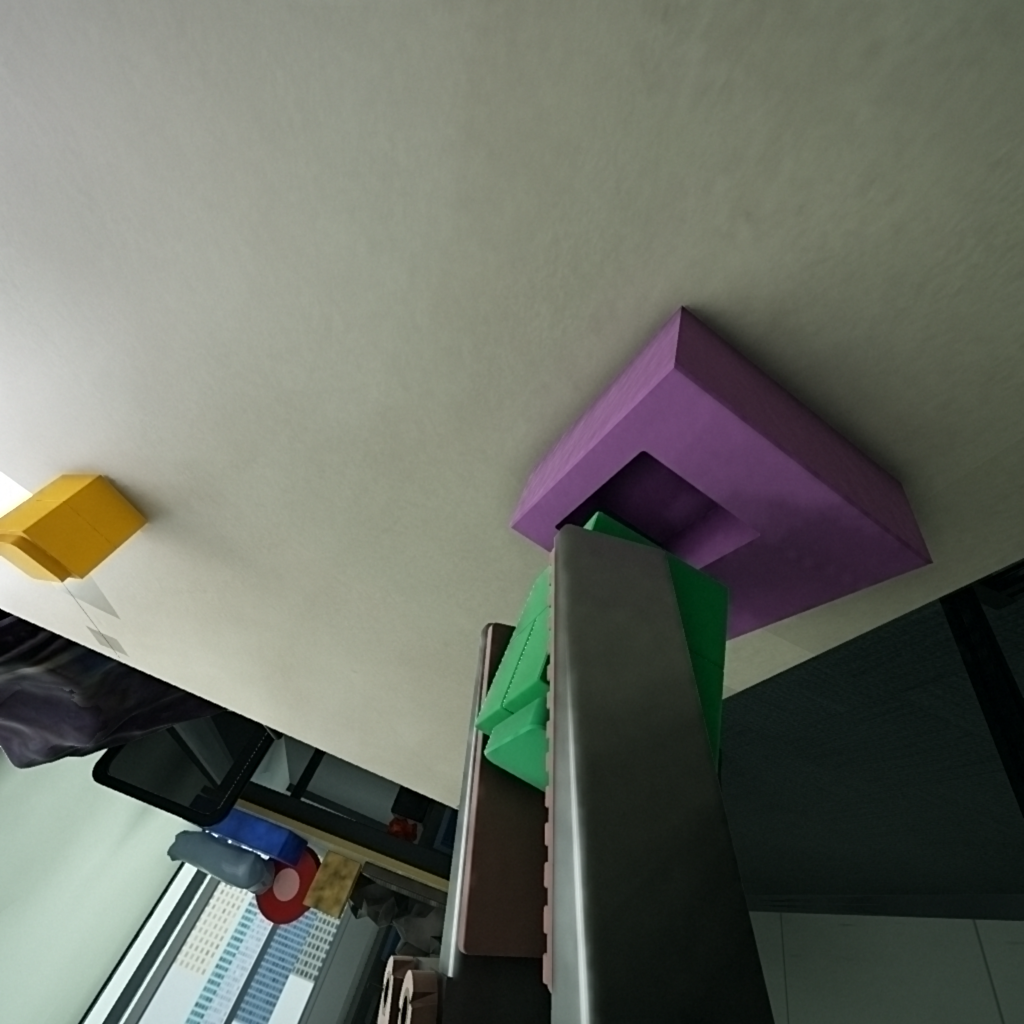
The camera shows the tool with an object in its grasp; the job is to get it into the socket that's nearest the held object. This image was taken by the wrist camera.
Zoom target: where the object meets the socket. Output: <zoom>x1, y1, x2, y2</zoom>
<zoom>410, 290, 890, 770</zoom>
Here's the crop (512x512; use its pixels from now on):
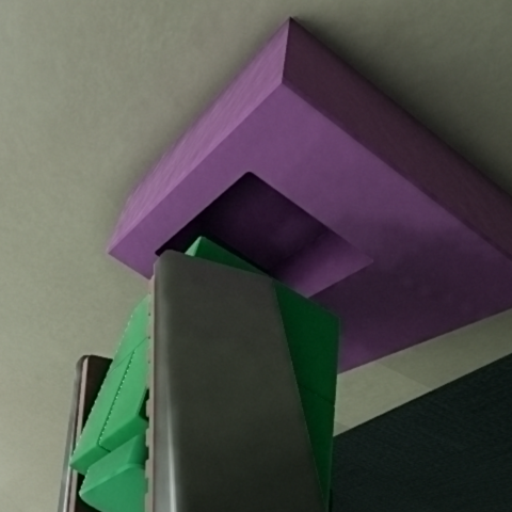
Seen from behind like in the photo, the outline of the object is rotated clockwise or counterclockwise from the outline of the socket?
counterclockwise
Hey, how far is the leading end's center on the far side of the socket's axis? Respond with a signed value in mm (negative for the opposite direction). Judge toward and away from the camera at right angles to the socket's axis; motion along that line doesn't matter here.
+4.9
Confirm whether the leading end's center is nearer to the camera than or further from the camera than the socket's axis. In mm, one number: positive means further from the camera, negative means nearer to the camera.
+4.9
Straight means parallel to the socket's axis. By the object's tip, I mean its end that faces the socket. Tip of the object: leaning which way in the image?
Right
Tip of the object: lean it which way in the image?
Left
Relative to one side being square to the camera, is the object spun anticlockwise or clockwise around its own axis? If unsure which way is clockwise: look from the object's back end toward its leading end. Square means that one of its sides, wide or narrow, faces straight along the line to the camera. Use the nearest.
Clockwise
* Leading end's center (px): (227, 314)
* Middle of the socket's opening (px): (255, 256)
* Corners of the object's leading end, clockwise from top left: (201, 234), (342, 318), (248, 377), (133, 310)
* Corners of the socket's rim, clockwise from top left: (153, 253), (248, 170), (375, 261), (260, 323)
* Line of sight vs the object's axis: 51°
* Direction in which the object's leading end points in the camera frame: [0.35, -0.66, 0.67]
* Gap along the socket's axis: 13.4 mm
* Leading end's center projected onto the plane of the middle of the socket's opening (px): (235, 268)
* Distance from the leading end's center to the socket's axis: 6.4 mm
